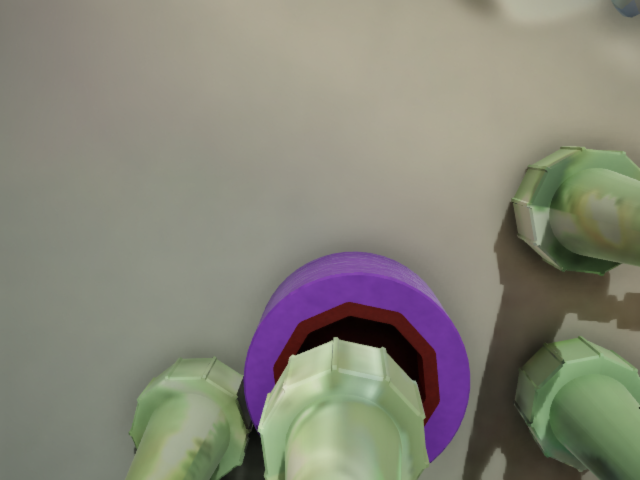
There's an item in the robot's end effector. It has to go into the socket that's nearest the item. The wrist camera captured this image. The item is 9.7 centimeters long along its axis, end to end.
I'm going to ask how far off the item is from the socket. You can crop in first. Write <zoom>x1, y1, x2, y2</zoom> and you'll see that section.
<zoom>150, 160, 470, 480</zoom>
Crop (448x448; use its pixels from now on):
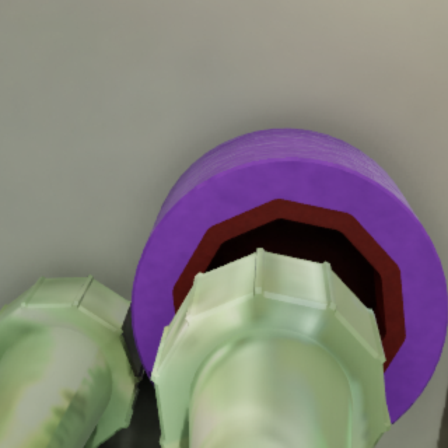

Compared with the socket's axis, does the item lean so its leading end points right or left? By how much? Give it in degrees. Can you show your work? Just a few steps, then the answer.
Leading end at (271, 350)
20 mm back along its center line: (270, 422)
If it were straight, that would be at (273, 415)
The difference has a component of 2.8 px left
At about 7.92 px/mm, that's 2.8 / 7.92 = 0.4 mm
Its back end leans asin(0.4 / 20) = 1° that way, so its leading end points right
So: 1 deg right

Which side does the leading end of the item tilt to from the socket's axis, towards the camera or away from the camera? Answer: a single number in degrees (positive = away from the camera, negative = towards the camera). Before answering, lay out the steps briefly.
If it were straight, the item would be seen about 23° from end-on
It's seen about 26° from end-on
Its back end leans 26 - 23 = 3° away from the camera, so its leading end points towards the camera
So: -3

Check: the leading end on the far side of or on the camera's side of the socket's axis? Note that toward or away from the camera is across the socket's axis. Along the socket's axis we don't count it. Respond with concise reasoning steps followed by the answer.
Leading end at (271, 350), socket at (289, 314)
Gap along the axis ≈ 18.6 mm
Pushed straight in, it lands at (270, 305)
Its miss has a component of 9.9 px towards the camera
Scale that way ≈ 5.69 px/mm
Offset = 9.9 / 5.69 = 1.7 mm
So: camera's side
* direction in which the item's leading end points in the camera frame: [0.04, -0.20, 0.98]
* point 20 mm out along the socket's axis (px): (293, 364)
